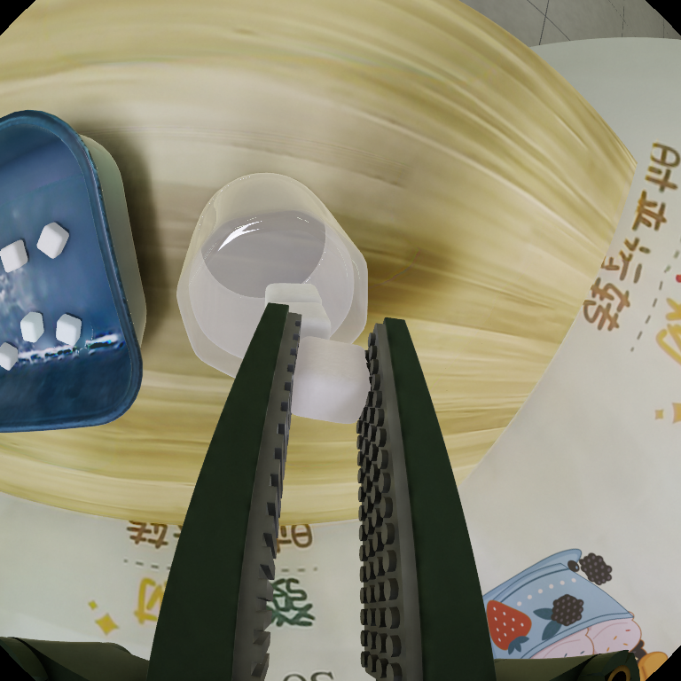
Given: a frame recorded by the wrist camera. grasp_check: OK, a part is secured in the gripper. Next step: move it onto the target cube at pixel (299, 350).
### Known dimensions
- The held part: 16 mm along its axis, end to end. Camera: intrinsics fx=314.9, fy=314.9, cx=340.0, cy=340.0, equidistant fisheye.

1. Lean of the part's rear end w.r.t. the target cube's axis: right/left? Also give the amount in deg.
left, 14.1°
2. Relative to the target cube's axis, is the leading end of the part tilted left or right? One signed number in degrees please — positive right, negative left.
14.1
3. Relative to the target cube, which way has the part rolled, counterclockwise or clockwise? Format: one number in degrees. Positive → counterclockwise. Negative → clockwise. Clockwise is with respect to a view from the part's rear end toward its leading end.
-4.8
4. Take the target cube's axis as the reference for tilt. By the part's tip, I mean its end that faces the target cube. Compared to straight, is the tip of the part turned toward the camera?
No
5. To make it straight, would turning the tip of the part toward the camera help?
Yes
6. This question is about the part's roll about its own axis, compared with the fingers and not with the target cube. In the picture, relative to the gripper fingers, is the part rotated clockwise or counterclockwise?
It's rotated clockwise.
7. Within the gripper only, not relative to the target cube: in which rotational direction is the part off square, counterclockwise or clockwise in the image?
Clockwise
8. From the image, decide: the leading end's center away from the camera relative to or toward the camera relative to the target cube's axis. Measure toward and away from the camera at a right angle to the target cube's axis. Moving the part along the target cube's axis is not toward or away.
away
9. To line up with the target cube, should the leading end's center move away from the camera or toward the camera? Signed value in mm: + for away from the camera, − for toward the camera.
-2
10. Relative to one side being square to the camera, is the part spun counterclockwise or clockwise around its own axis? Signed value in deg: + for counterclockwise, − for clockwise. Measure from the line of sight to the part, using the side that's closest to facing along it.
-11.5
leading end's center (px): (329, 357)
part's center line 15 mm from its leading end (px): (328, 400)
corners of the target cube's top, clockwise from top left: (271, 324), (332, 324), (324, 372), (269, 375)
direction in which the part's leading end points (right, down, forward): [-0.02, -0.55, 0.84]
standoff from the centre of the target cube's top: 5 mm
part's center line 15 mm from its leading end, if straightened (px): (346, 399)
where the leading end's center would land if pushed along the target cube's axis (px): (324, 347)
